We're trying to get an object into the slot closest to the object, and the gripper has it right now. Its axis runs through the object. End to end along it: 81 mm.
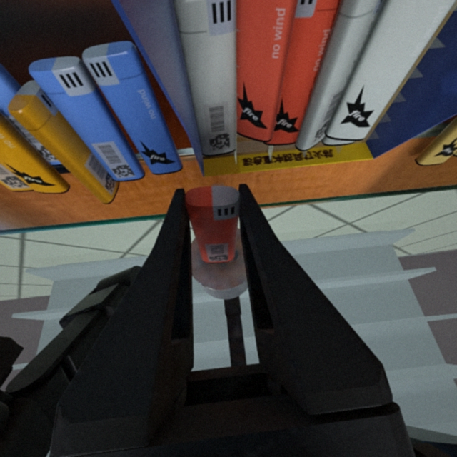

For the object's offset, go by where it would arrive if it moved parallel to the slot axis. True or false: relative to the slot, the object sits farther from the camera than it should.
False
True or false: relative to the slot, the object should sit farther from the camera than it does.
True
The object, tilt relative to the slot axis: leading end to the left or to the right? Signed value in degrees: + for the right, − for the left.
-3
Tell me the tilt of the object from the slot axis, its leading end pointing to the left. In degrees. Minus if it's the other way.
3
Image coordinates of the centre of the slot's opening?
[221, 255]
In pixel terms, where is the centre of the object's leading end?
[218, 256]
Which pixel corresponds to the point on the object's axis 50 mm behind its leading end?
[215, 227]
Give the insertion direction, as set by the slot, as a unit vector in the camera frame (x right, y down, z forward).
[0.05, 0.43, 0.90]
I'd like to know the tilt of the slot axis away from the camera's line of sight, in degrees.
19°
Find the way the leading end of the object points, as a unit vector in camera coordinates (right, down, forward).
[-0.01, 0.44, 0.90]
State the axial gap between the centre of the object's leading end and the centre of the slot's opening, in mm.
5.6 mm
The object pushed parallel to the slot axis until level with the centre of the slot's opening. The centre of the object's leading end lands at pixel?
[218, 258]
